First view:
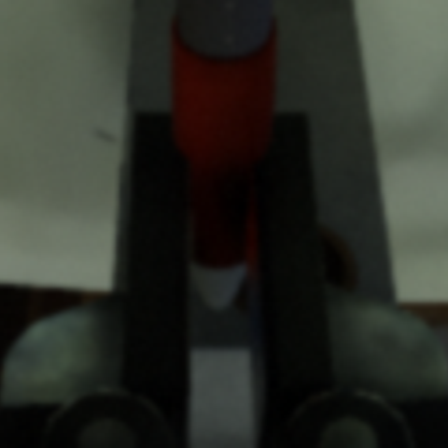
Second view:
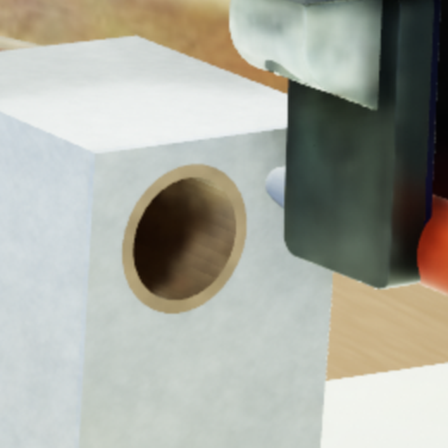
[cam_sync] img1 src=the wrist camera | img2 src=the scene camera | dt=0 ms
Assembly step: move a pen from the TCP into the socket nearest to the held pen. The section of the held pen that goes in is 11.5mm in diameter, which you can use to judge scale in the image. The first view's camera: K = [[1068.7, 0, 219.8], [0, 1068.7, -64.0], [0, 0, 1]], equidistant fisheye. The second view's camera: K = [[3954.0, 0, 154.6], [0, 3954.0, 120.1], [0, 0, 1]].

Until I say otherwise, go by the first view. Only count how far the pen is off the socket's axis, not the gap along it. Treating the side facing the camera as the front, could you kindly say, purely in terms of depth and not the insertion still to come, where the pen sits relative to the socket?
In front of it
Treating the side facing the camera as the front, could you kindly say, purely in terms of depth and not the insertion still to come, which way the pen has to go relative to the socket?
Toward the back
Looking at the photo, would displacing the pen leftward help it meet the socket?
No
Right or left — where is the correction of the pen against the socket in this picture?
Right
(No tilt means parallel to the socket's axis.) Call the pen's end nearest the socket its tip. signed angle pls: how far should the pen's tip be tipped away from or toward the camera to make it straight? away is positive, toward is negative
-2.3°
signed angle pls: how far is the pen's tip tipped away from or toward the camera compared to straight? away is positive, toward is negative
+2.3°
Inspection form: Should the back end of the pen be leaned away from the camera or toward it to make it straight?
The back end should be leaned 2.3° away from the camera.
